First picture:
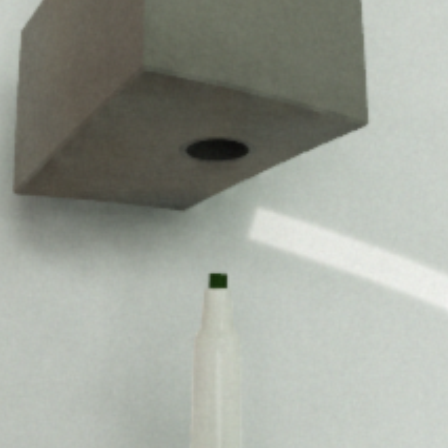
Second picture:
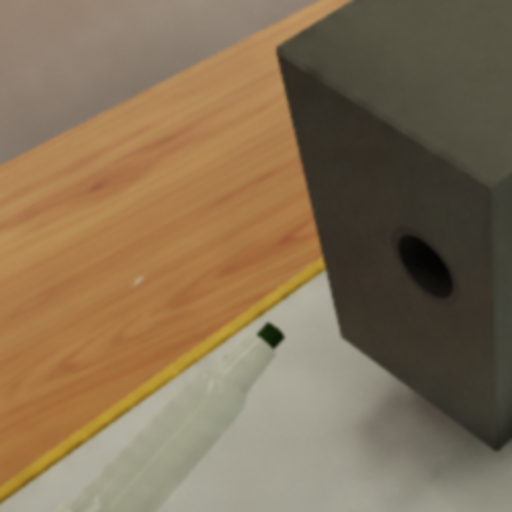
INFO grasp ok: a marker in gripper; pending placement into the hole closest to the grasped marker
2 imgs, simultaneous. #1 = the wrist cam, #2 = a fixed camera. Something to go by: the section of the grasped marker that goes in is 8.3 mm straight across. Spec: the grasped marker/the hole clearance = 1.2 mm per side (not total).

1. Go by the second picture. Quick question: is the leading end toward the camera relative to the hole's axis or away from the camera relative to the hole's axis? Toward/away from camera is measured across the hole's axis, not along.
toward
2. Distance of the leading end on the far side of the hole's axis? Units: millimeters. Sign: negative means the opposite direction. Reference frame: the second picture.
-2.6
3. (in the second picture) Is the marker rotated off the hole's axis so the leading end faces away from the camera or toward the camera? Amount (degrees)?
5° toward
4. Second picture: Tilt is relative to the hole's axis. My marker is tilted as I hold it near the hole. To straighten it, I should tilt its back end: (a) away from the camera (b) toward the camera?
b
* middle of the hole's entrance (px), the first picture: [217, 150]
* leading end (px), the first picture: [218, 273]
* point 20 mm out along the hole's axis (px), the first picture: [218, 258]
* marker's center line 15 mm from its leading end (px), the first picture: [216, 365]
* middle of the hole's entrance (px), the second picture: [425, 267]
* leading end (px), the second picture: [275, 330]
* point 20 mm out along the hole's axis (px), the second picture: [322, 350]
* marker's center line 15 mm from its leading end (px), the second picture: [197, 417]
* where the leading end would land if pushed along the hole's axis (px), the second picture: [405, 229]
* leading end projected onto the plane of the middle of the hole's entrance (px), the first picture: [217, 137]
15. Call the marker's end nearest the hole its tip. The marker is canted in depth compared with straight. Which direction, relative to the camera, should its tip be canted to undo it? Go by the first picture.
Away from the camera
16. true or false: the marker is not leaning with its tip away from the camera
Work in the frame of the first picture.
true
